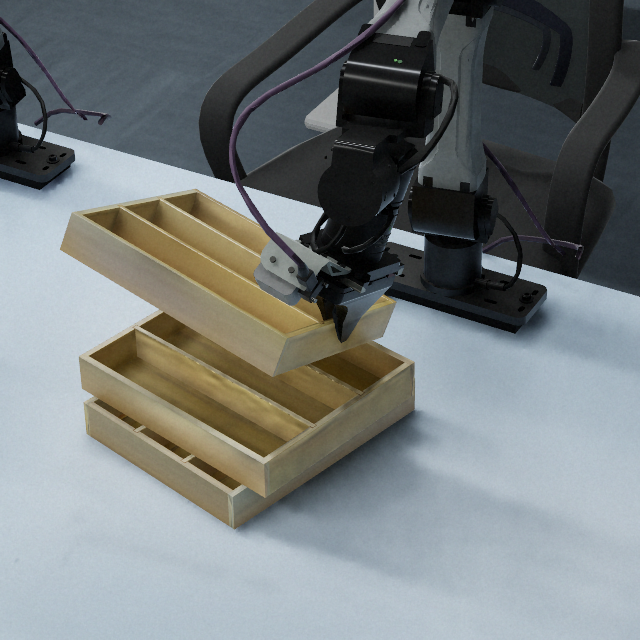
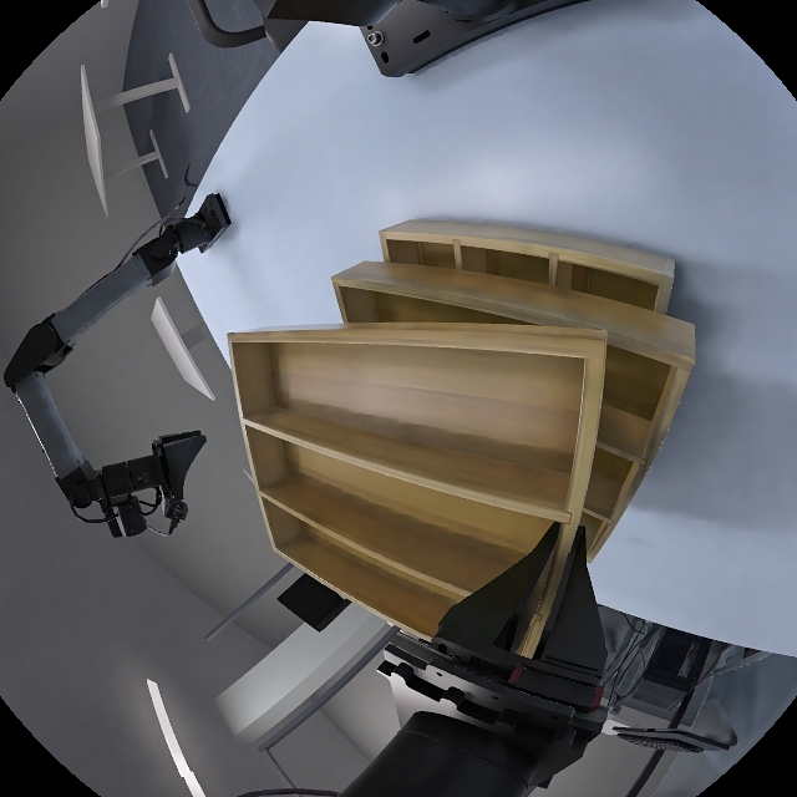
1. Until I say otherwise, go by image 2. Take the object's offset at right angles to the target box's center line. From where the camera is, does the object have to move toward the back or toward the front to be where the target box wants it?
front
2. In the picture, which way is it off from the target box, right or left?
left
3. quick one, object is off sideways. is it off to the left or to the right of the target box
to the left
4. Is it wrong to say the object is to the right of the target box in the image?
Yes
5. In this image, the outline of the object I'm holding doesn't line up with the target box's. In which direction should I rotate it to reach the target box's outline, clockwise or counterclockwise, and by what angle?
Clockwise, 9°.
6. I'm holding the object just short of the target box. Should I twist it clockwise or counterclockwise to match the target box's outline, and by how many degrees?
Clockwise, 9 degrees.
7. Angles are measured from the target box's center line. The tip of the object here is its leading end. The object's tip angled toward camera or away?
away
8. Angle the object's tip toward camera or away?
toward
